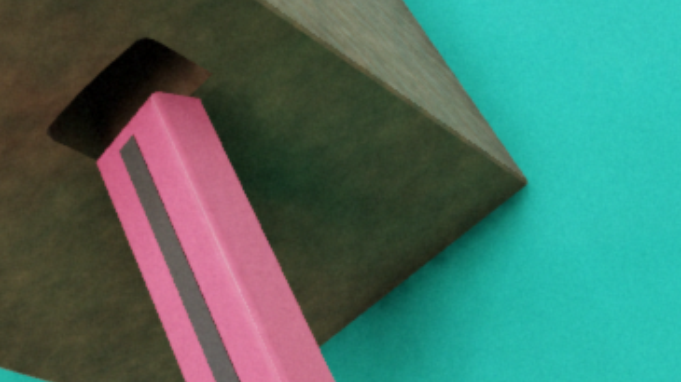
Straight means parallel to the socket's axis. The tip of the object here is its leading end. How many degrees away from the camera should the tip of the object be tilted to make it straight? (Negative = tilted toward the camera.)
8°

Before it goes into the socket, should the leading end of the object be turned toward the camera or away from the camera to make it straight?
away

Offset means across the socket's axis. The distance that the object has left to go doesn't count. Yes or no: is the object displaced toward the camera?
No

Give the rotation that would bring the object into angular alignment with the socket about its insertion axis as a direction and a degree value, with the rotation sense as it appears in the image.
clockwise 14 deg

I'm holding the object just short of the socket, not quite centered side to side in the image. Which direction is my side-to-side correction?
Leftward.
